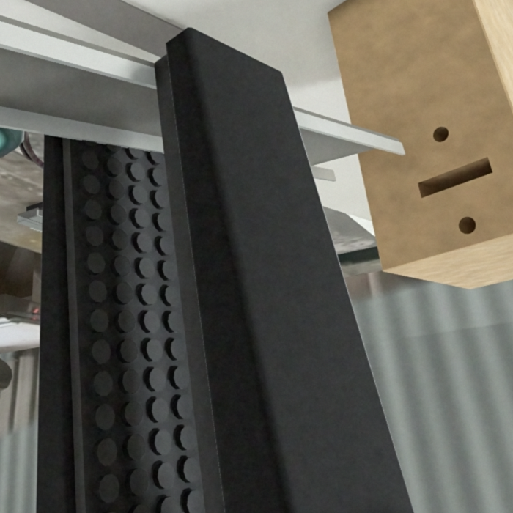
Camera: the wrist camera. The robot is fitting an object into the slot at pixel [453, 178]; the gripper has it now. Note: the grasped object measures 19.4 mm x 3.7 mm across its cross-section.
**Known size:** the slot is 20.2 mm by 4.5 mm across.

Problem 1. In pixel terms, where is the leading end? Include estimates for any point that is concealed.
(366, 161)

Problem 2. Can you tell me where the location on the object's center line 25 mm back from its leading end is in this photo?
(308, 148)

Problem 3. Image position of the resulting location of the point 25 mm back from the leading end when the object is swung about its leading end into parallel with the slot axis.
(299, 134)

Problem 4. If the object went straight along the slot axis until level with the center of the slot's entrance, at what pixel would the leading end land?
(432, 188)

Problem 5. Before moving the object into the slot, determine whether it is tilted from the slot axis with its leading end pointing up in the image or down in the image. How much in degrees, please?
4° up

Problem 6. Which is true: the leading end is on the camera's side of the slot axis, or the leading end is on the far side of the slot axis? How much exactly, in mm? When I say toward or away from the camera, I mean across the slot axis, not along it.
4.2 mm to the far side

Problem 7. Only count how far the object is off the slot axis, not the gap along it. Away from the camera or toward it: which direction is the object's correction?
Toward the camera.

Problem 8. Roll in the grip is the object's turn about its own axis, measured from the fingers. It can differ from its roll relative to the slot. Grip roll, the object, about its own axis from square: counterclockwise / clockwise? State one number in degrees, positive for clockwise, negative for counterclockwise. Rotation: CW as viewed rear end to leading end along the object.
+1

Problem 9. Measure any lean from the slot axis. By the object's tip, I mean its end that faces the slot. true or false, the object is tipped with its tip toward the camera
false

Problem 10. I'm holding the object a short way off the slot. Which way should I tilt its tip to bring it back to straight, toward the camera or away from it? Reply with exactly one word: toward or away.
toward
